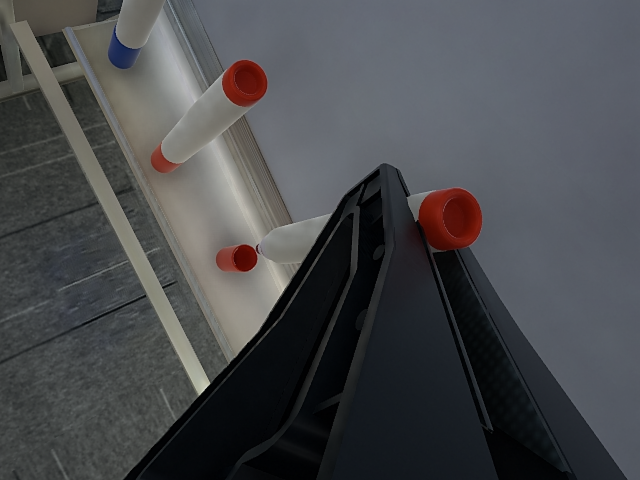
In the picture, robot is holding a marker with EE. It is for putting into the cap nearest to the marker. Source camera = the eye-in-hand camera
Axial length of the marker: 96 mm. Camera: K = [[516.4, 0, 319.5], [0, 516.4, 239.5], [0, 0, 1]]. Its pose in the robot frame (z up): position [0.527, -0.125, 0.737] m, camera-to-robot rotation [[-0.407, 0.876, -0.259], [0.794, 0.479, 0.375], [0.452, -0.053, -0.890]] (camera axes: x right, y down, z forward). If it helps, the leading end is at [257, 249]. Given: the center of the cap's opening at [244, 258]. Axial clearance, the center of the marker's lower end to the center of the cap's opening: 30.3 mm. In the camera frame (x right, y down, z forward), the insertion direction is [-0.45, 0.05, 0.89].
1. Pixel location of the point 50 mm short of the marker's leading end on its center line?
[328, 238]
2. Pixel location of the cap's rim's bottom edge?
[245, 269]
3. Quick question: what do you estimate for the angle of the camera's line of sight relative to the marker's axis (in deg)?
20°
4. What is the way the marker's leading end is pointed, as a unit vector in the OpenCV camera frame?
[-0.45, 0.07, 0.89]
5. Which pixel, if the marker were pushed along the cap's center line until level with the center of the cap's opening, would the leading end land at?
[230, 252]
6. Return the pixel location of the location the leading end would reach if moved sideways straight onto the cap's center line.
[274, 256]
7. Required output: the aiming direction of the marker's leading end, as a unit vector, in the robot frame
[0.01, 0.01, -1.00]
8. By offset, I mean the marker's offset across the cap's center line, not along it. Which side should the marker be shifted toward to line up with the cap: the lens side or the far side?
the far side
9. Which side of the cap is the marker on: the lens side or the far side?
the lens side
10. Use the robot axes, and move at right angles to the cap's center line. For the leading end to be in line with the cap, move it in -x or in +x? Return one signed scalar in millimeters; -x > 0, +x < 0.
+0.7
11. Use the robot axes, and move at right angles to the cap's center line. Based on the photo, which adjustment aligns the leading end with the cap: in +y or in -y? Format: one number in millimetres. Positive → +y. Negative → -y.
+6.1
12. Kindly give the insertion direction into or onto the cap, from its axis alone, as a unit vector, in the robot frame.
[0.00, 0.00, -1.00]
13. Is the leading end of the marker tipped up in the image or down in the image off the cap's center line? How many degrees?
down, 1°
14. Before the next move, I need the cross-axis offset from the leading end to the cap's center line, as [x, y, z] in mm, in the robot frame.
[-0.7, 6.1, 0.0]
